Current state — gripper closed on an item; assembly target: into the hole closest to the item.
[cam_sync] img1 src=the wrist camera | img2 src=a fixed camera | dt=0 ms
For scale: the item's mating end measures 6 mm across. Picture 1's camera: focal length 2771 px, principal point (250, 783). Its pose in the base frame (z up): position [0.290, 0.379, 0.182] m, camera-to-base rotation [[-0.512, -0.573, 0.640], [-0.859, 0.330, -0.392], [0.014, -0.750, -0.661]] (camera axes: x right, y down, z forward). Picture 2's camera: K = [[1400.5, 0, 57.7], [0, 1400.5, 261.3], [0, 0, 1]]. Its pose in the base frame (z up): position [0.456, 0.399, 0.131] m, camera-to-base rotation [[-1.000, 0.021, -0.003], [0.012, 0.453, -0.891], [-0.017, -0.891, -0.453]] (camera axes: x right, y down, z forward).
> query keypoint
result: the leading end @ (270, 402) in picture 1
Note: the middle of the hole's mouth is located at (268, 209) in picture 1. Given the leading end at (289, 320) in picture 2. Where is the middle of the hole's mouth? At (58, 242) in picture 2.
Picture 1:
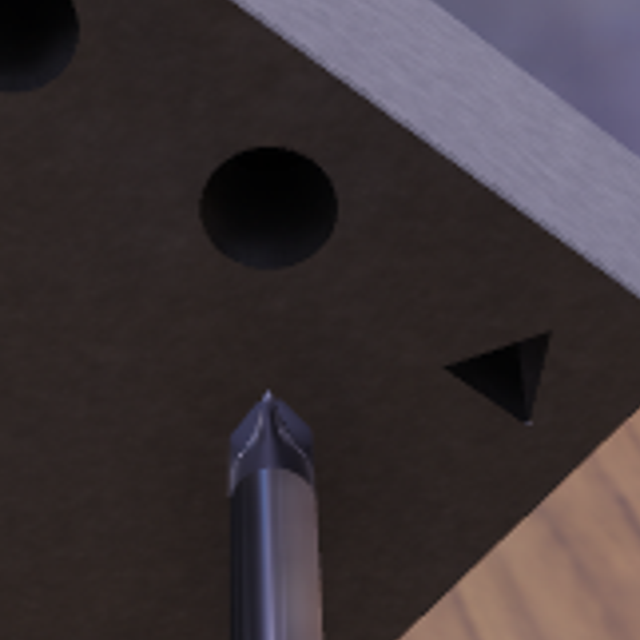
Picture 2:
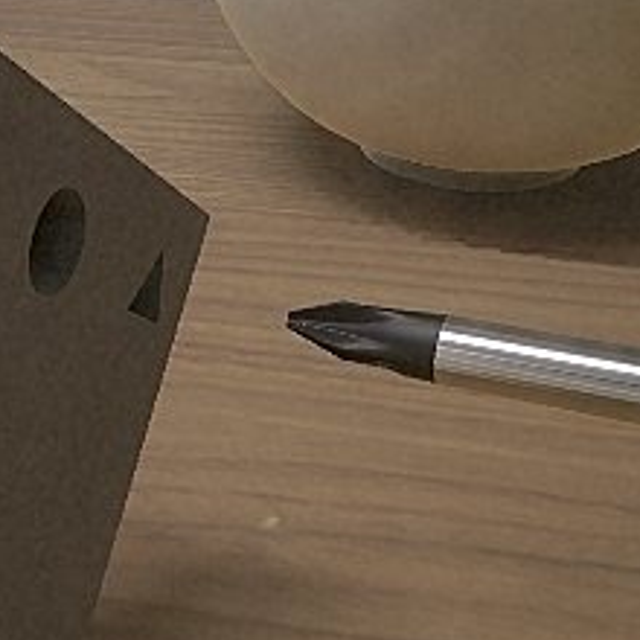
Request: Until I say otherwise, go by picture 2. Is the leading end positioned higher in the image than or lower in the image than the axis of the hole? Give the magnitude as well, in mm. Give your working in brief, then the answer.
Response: Leading end at (289, 320), hole at (58, 242)
Gap along the axis ≈ 23.9 mm
Pushed straight in, it lands at (59, 262)
Its miss has a component of 19.4 px toward the bottom of the picture
Scale that way ≈ 10.29 px/mm
Offset = 19.4 / 10.29 = 1.9 mm
=> Lower, 1.9 mm

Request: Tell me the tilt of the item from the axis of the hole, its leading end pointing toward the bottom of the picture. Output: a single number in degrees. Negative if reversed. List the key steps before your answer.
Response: Leading end at (289, 320)
20 mm back along its center line: (516, 363)
If it were straight, that would be at (514, 376)
The difference has a component of 13.6 px toward the top of the picture
At about 12.03 px/mm, that's 13.6 / 12.03 = 1.1 mm
Its tail end leans asin(1.1 / 20) = 3° that way, so its leading end points toward the bottom of the picture
=> 3

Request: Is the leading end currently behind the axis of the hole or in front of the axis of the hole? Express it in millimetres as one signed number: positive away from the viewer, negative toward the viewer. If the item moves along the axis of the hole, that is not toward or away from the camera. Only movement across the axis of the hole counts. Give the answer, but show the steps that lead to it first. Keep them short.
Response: Picture 2: leading end at (289, 320), hole at (58, 242)
Picture 1: leading end at (270, 402), hole at (268, 209)
Let g be the gap along the axis, d the offset away from picture 2's camera, and s the offset downward in picture 2
s ≈ 1.9 mm
In picture 2 it looks 21.8 mm out along the axis: 0.89 g + 0.46 d = 21.8
In picture 1 it looks 0.1 mm across the axis (right is positive): 0.85 d - 0.52 s = 0.1
Solving: g = 23.8 mm, d = 1.3 mm
=> 1.3

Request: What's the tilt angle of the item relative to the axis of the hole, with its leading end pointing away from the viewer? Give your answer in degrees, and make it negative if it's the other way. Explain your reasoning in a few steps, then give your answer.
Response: Leading end at (289, 320)
20 mm back along its center line: (516, 363)
If it were straight, that would be at (514, 376)
The difference has a component of 0.9 px toward the viewer
At about 1.91 px/mm, that's 0.9 / 1.91 = 0.5 mm
Its tail end leans asin(0.5 / 20) = 1° that way, so its leading end points away from the viewer
=> 1
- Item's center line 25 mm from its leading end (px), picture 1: (274, 594)
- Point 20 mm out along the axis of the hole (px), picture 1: (268, 346)
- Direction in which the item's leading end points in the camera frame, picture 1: [-0.01, -0.61, 0.79]
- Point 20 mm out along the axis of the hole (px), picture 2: (249, 288)
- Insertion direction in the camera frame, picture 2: [-0.86, -0.22, 0.46]
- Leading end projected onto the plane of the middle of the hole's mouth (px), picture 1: (269, 234)

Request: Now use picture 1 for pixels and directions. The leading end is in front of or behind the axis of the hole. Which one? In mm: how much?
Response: Behind, 2.3 mm

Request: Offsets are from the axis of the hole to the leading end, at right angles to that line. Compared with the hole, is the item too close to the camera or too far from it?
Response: Too far
